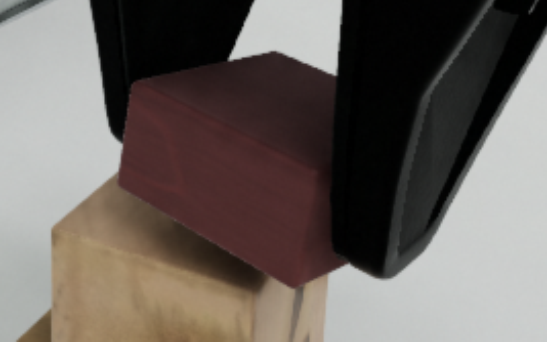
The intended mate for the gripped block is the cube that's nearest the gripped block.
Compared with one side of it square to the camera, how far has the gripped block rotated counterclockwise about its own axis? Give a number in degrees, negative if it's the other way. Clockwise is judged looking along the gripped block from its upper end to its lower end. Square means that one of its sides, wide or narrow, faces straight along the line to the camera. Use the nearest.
-34
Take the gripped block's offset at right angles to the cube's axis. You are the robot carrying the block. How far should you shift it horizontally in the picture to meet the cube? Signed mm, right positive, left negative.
-9.9 mm
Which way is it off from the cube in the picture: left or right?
Right
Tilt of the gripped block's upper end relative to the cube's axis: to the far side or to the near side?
Far side
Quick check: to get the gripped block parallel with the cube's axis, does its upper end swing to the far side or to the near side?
Near side
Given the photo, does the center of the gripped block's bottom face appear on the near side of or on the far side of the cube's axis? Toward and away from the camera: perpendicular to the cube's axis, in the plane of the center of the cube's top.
Near side
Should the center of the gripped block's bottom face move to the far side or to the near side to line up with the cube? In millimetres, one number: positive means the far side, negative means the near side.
7.5
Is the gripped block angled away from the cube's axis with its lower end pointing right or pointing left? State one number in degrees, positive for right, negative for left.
-7
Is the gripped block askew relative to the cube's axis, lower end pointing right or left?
Left
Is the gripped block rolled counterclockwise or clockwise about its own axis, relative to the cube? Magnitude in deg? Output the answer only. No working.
Clockwise, 16°
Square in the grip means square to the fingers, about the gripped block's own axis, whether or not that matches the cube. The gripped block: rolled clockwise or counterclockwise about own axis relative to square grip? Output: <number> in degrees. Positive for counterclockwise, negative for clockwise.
-2
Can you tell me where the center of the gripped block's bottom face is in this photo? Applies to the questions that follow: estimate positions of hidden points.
x=273, y=208
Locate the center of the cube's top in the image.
x=198, y=204
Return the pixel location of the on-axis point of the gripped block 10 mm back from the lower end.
x=286, y=135
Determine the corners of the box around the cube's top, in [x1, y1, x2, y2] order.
[46, 136, 338, 291]
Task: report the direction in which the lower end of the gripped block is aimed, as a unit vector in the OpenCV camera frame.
[-0.15, 0.96, 0.22]
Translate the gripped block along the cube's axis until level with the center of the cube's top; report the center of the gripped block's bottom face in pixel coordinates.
x=271, y=238
